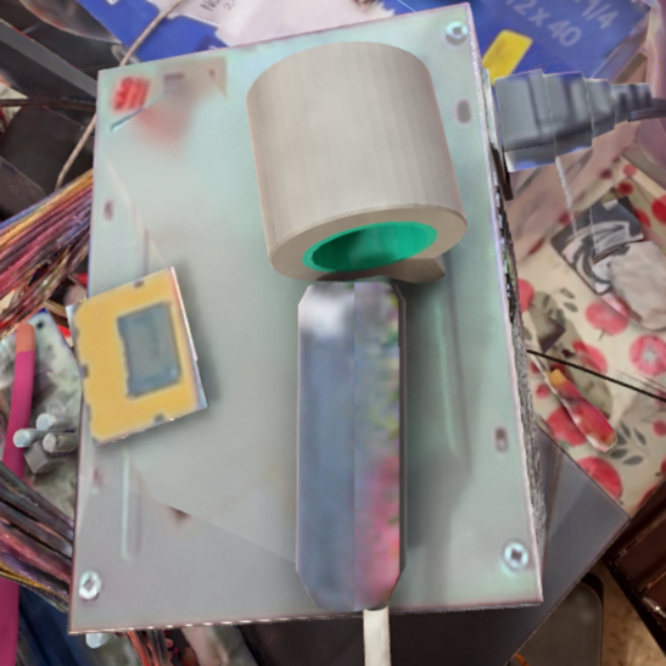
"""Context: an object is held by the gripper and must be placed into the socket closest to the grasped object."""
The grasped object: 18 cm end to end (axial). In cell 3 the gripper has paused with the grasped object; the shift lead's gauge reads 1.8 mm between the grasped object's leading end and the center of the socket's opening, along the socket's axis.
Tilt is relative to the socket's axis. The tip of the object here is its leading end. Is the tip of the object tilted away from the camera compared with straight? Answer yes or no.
no

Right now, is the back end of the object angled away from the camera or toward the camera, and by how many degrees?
Away from the camera, 13 degrees

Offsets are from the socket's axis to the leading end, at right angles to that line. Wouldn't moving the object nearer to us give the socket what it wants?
Yes

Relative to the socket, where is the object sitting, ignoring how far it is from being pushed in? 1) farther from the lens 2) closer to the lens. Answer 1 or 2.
1

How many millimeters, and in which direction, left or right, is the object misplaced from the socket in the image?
4.7 mm, left

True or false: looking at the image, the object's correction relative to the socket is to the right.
True

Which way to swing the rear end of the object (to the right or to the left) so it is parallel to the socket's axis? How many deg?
Right, 10°
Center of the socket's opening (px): (370, 248)
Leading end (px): (352, 280)
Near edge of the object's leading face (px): (349, 277)
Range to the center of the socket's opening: 13.4 cm
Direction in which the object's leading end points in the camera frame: [-0.03, -0.99, 0.11]
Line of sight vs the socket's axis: 71°
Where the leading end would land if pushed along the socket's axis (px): (351, 272)
